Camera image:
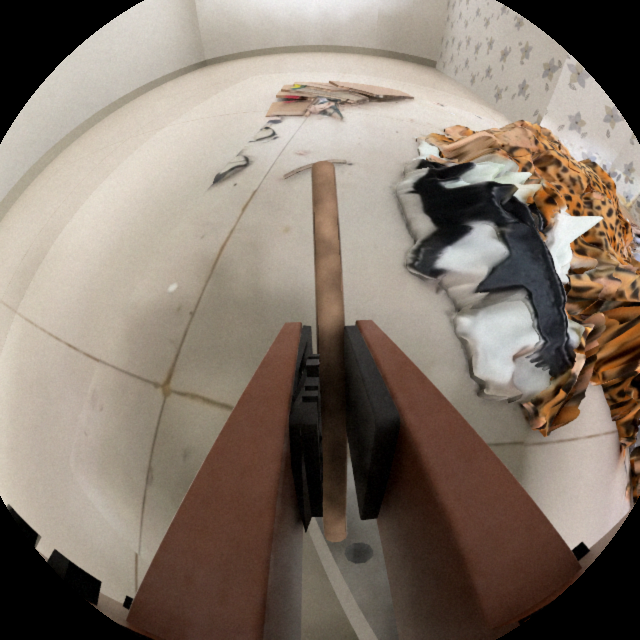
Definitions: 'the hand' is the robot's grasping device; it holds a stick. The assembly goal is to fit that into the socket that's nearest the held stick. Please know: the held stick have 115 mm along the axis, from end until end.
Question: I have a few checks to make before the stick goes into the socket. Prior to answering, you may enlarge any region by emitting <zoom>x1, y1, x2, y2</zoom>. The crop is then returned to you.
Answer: <zoom>280, 470, 420, 610</zoom>
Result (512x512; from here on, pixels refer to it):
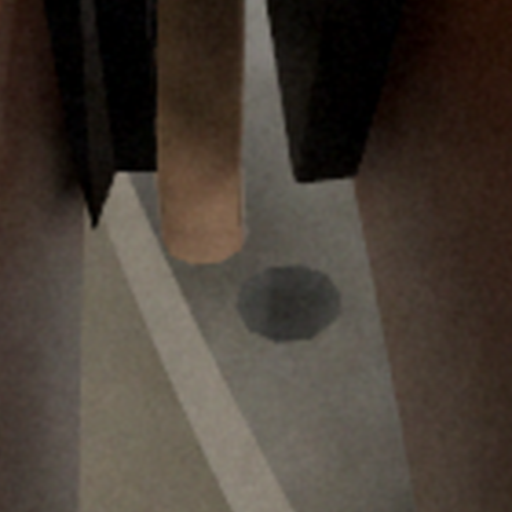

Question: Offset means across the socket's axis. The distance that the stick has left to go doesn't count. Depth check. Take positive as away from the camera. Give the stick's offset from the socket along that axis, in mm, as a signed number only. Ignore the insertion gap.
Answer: +3

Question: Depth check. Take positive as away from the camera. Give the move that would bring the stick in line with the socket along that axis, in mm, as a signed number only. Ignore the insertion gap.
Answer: -3

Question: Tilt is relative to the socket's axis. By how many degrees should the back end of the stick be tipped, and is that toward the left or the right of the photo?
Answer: 2°, toward the right.

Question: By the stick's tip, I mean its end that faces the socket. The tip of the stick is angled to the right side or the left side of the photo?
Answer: It is angled to the right side.

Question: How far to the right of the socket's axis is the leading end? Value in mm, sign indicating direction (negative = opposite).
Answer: -8

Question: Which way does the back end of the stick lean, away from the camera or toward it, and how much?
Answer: Away from the camera, 9 degrees.

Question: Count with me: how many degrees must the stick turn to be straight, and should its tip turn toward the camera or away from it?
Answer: 9 degrees, away from the camera.

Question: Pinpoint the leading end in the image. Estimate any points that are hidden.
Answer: (204, 237)

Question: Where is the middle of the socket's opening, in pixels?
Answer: (289, 302)

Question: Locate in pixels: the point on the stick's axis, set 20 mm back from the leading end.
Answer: (200, 62)

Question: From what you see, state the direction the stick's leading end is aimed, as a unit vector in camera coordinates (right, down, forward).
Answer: [0.04, 0.99, -0.09]

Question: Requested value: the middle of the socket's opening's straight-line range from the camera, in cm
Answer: 9.2 cm

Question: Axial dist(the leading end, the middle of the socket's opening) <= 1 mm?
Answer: no

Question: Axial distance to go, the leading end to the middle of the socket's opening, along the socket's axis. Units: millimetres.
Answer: 6 mm

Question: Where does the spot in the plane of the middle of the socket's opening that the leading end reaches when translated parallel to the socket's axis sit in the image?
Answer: (203, 274)

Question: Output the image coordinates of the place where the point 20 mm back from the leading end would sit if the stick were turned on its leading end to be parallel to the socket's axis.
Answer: (205, 87)

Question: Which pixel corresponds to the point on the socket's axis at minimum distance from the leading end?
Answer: (293, 266)
